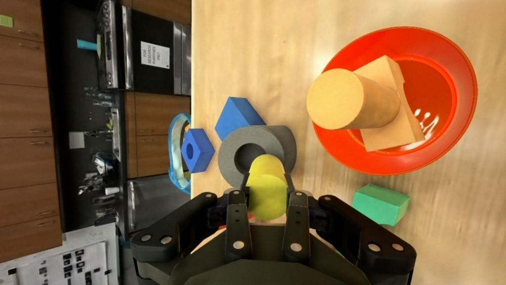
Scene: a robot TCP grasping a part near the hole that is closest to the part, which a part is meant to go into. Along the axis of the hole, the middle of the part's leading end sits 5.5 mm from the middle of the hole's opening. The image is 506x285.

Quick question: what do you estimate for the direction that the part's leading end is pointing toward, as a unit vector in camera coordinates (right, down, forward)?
[0.07, -0.15, 0.99]

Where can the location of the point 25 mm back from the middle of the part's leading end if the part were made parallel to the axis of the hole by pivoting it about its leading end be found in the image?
[267, 176]

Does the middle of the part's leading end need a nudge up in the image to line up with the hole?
yes

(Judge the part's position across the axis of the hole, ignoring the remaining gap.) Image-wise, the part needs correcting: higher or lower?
Higher

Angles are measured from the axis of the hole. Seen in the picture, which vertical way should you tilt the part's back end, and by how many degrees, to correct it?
Up, 2.9°

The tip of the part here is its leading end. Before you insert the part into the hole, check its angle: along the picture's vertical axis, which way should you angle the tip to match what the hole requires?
Down

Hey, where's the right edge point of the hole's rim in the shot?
[268, 160]

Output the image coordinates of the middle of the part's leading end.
[267, 170]

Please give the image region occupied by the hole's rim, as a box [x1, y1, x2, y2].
[234, 143, 267, 176]

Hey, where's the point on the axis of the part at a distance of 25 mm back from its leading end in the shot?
[267, 177]

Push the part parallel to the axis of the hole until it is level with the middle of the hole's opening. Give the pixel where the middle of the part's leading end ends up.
[267, 169]

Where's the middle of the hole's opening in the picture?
[250, 160]

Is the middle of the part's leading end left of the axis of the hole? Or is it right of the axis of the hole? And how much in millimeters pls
18.9 mm right
